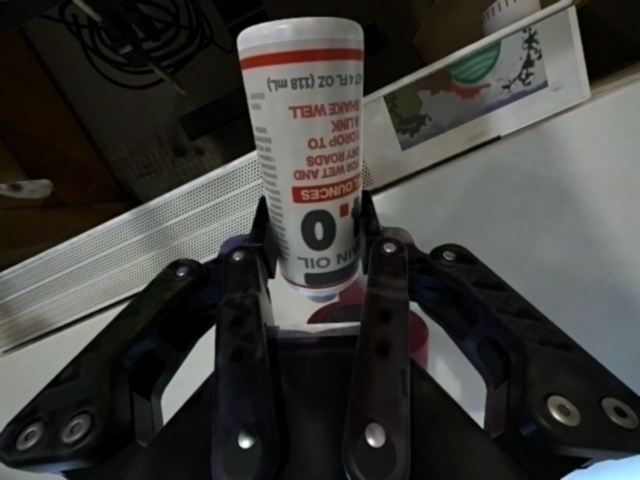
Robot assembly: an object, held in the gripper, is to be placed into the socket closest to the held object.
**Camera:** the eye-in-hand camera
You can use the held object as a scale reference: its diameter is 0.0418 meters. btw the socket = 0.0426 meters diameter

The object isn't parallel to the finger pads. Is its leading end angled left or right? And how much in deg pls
0.1° right

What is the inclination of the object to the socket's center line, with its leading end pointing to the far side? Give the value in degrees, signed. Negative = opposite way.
19.7

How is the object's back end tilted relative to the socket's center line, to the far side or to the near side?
near side

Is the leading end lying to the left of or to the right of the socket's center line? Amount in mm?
23.1 mm left
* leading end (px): (322, 290)
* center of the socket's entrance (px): (364, 322)
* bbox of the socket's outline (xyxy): [327, 305, 404, 345]
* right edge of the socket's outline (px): (403, 322)
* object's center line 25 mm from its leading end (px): (318, 254)
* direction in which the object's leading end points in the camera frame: [0.07, 0.85, 0.52]
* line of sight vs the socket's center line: 60.5°
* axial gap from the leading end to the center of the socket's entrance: 19.6 mm
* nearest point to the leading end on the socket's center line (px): (363, 290)
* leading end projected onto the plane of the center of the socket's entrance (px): (324, 323)
